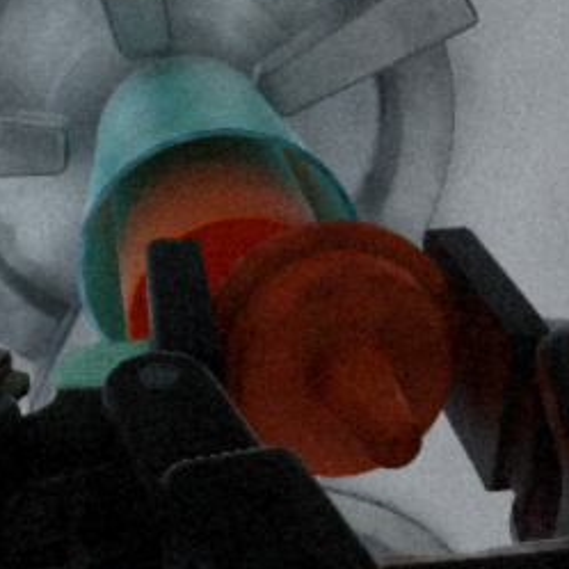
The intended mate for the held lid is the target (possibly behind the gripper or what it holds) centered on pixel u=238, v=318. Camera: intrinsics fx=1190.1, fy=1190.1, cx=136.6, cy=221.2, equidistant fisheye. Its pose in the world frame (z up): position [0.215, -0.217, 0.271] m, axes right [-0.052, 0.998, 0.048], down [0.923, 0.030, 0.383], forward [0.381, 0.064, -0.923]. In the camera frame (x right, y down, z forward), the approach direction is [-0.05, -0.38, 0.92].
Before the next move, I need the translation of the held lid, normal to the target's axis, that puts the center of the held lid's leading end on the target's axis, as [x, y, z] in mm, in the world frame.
[9.8, -7.7, 0.0]

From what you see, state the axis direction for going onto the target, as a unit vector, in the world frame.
[0.00, 0.00, -1.00]

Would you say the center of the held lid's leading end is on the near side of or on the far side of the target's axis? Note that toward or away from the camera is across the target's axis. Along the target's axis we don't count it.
Near side

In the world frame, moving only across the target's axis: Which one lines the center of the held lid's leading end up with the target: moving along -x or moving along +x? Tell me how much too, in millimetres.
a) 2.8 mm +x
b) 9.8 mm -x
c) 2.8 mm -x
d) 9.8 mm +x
d

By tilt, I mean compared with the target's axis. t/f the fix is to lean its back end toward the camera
false

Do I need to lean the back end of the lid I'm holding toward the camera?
No.

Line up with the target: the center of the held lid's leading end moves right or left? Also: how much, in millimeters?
10.8 mm left

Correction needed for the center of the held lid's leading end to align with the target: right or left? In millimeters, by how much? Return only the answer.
10.8 mm left
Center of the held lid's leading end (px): x=328, y=347
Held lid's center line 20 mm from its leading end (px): x=371, y=409
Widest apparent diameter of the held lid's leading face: 267 px
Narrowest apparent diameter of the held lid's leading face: 238 px
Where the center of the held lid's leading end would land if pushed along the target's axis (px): x=294, y=262
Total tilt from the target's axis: 8°
